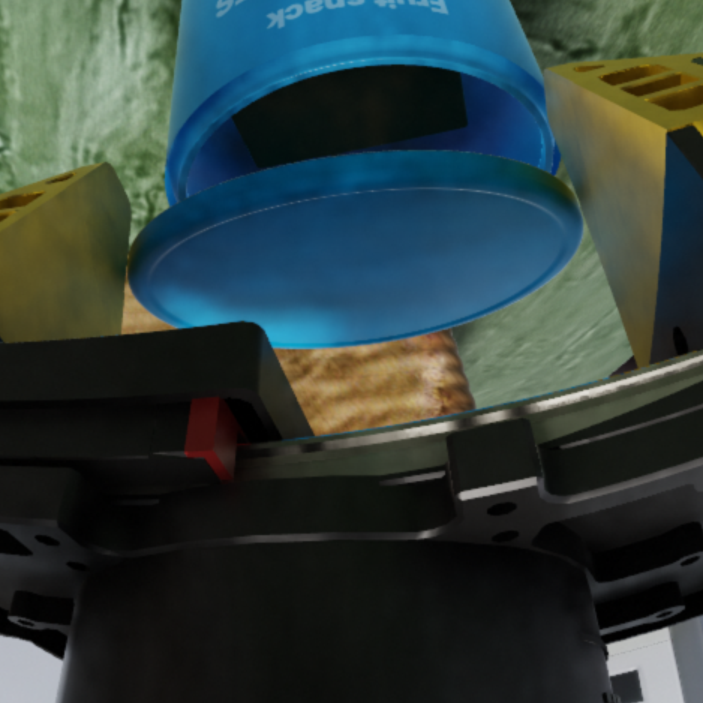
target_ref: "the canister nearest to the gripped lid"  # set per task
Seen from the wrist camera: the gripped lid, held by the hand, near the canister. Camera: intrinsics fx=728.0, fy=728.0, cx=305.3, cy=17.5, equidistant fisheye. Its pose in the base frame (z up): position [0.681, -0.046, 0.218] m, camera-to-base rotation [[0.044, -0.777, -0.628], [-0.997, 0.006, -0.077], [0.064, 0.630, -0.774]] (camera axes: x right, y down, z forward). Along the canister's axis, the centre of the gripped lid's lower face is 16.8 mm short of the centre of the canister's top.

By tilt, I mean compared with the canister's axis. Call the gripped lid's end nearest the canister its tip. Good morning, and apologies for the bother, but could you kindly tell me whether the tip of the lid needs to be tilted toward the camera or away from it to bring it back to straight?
Away

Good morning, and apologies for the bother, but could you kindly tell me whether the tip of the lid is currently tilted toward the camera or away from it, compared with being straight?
Toward

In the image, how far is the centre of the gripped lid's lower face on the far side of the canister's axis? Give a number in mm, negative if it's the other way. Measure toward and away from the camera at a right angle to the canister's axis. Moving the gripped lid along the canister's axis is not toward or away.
+1.7

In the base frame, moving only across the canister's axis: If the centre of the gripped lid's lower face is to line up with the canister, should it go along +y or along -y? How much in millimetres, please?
4.6 mm -y

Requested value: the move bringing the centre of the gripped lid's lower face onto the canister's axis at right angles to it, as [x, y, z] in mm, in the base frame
[2.6, -4.6, 0.0]

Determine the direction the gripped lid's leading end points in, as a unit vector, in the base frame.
[0.16, 0.02, -0.99]
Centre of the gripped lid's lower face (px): [357, 265]
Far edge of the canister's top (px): [380, 289]
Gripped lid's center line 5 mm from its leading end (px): [359, 285]
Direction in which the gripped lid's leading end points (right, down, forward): [-0.07, -0.75, 0.66]
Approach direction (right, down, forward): [-0.06, -0.63, 0.77]
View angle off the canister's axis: 54°
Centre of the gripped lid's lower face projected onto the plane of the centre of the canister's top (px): [349, 205]
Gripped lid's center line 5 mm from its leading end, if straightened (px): [359, 284]
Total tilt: 9°
